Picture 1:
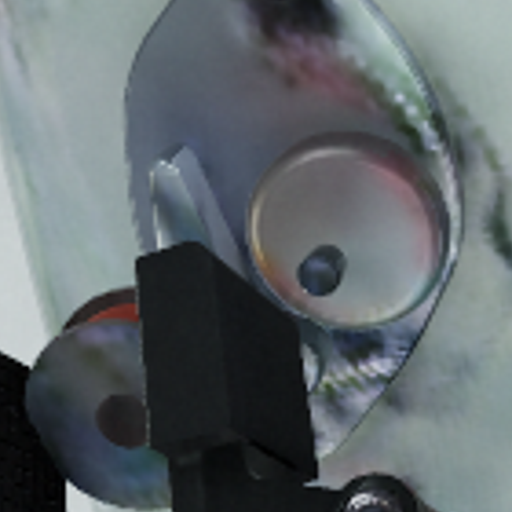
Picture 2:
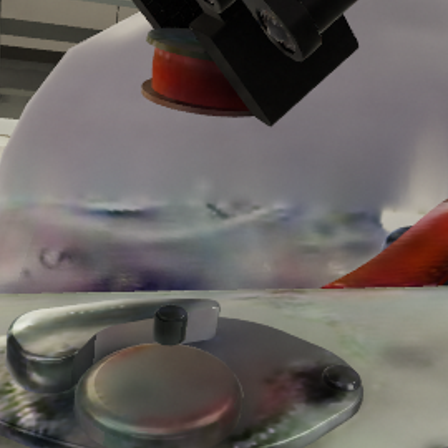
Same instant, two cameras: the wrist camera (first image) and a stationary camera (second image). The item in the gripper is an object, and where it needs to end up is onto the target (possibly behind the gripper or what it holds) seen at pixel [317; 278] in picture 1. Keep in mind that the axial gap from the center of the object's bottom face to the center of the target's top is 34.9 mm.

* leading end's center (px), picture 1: (153, 379)
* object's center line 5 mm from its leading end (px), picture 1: (139, 403)
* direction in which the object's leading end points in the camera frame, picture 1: [0.25, -0.28, 0.93]
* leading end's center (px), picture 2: (208, 97)
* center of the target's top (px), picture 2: (171, 311)
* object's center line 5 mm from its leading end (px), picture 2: (211, 67)
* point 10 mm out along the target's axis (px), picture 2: (177, 256)
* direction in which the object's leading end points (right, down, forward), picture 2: [-0.15, 0.91, 0.38]
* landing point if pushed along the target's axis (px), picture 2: (186, 289)
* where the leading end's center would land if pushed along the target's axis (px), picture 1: (252, 253)
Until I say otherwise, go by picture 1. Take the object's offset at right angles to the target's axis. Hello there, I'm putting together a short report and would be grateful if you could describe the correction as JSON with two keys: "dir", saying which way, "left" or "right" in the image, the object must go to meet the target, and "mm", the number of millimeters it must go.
{"dir": "right", "mm": 8.4}
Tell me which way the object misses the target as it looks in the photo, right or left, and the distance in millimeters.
Left, 8.4 millimeters
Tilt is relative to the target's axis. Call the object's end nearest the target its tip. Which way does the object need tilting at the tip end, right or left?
Right
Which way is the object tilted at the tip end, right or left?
Left
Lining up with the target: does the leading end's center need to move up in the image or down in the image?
down
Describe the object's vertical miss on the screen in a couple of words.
Too far up
